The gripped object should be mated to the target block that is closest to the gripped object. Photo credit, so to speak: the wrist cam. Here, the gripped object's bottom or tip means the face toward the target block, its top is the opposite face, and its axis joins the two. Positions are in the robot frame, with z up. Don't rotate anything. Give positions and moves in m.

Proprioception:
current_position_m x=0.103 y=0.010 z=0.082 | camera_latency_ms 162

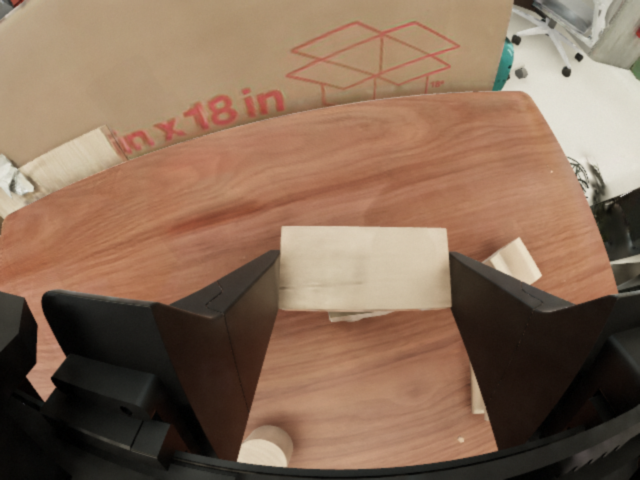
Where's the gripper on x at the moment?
0.103
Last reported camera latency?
162 ms
